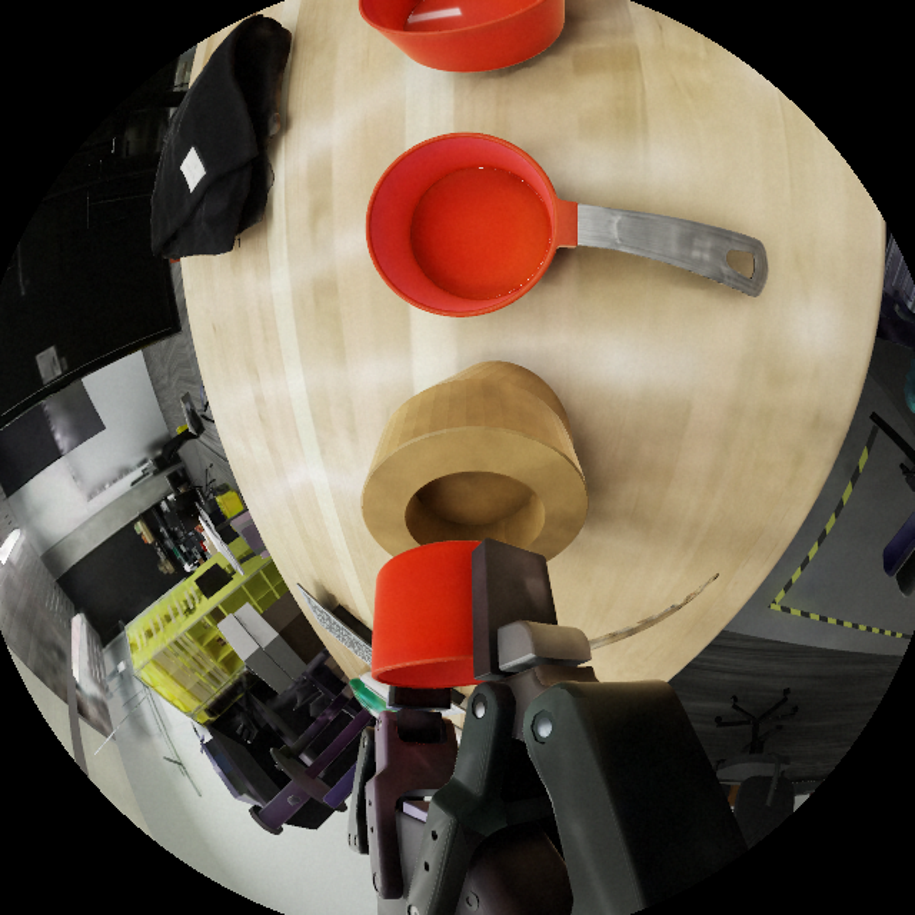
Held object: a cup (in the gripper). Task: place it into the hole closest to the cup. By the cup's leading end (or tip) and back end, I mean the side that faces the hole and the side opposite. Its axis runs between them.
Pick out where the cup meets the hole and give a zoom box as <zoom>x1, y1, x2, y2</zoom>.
<zoom>260, 410, 620, 770</zoom>
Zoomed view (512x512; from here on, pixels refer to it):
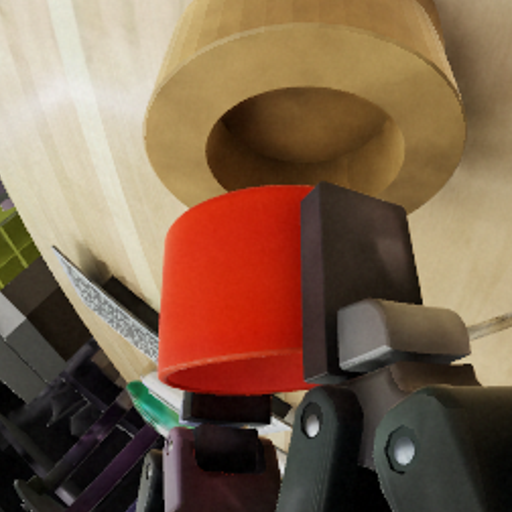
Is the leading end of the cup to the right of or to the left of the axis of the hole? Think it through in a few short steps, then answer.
Leading end at x=269, y=235, hole at x=305, y=161
Gap along the axis ≈ 20.2 mm
Pushed straight in, it lands at x=273, y=171
Its miss has a component of 32.1 px to the left
Scale that way ≈ 3.77 px/mm
Offset = 32.1 / 3.77 = 8.5 mm
=> left
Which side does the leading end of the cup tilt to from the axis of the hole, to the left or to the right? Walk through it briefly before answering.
Leading end at x=269, y=235
30 mm back along its center line: x=283, y=354
If it were straight, that would be at x=264, y=352
The difference has a component of 19.0 px to the right
At about 4.73 px/mm, that's 19.0 / 4.73 = 4.0 mm
Its back end leans asin(4.0 / 30) = 8° that way, so its leading end points to the left
=> left
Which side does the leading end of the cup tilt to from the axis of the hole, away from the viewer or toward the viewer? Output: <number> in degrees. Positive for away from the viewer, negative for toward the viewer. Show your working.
If it were straight, the cup would be seen about 60° from end-on
It's seen about 64° from end-on
Its back end leans 64 - 60 = 4° away from the viewer, so its leading end points toward the viewer
=> -4
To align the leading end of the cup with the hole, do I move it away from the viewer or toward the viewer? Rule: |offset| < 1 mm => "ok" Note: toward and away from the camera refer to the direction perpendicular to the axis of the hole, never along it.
toward
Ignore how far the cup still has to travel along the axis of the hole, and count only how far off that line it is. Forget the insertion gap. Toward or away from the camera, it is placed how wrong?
Too far away from the camera
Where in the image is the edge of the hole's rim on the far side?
x=301, y=215
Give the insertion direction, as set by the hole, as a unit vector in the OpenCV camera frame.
[0.03, -0.63, 0.77]
